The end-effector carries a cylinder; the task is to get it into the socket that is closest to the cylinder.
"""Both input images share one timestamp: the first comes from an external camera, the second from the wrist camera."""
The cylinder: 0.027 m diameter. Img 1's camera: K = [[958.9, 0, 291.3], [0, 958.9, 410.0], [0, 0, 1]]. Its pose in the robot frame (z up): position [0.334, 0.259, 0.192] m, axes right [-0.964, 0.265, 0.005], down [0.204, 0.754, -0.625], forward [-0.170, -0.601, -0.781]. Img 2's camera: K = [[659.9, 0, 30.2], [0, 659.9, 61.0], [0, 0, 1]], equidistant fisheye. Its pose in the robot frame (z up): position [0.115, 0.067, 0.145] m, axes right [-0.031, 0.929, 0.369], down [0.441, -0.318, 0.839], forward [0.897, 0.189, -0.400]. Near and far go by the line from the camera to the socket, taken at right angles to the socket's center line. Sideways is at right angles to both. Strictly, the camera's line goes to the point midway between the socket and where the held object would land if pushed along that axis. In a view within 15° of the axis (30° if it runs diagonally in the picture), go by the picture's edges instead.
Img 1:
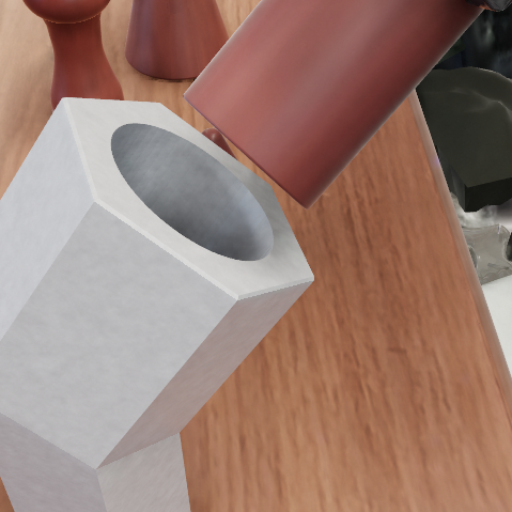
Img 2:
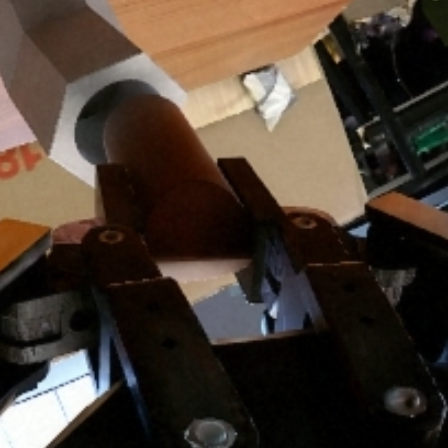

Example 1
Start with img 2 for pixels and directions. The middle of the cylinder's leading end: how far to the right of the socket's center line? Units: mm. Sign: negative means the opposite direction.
3.7
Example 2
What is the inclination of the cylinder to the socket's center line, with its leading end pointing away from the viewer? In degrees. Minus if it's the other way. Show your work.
Leading end at (145, 134)
50 mm back along its center line: (177, 206)
If it were straight, that would be at (231, 227)
The difference has a component of 42.3 px toward the viewer
At about 2.53 px/mm, that's 42.3 / 2.53 = 16.7 mm
Its rear end leans asin(16.7 / 50) = 20° that way, so its leading end points away from the viewer
So: 20
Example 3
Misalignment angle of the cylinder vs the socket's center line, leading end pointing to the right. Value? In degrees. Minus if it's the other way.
8
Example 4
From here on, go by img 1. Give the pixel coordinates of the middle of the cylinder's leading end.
(245, 154)
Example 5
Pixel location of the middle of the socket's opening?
(195, 190)
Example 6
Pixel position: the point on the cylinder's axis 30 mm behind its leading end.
(370, 7)
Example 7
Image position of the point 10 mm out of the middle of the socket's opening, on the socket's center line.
(228, 146)
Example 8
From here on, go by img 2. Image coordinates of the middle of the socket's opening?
(120, 124)
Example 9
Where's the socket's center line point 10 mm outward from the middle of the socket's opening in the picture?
(134, 139)
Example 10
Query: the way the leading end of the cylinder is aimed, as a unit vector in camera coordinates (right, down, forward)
[0.01, -0.25, 0.97]
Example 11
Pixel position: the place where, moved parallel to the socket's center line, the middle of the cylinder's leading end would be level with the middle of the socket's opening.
(129, 117)
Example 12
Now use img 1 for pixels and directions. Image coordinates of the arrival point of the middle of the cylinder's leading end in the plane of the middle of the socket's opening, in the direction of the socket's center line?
(206, 206)
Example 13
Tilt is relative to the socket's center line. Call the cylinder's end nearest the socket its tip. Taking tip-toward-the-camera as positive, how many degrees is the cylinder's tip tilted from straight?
21 degrees
